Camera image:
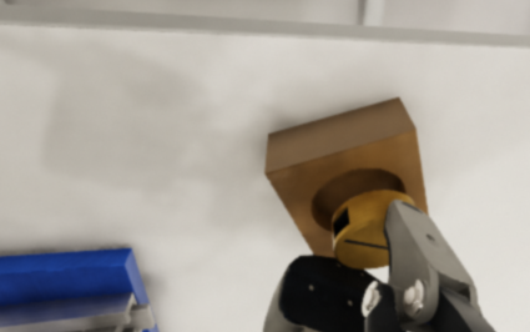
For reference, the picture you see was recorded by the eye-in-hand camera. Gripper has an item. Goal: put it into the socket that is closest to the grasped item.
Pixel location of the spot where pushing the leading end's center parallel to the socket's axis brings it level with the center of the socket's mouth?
(371, 205)
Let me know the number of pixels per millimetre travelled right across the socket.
2.1
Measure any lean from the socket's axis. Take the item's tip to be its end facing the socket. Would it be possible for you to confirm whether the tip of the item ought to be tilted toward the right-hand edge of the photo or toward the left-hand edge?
It ought to be tilted toward the left-hand edge.
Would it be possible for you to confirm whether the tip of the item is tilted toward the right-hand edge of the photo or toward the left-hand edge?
It is tilted toward the right-hand edge.
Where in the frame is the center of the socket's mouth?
(360, 203)
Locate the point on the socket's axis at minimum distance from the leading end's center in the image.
(362, 214)
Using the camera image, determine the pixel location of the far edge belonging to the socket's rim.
(367, 231)
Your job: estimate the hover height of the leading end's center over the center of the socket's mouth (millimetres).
6 mm
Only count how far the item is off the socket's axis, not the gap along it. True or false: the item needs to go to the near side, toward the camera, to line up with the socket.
True
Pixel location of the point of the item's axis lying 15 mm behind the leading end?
(380, 244)
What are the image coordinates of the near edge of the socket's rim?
(351, 170)
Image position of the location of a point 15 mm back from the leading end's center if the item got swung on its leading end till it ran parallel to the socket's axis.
(381, 243)
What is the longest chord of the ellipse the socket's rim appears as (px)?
97 px
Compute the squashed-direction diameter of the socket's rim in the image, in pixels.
63 px
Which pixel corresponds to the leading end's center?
(374, 215)
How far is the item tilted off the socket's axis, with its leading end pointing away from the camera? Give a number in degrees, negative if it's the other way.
-3
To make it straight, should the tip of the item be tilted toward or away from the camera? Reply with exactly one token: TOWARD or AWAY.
AWAY
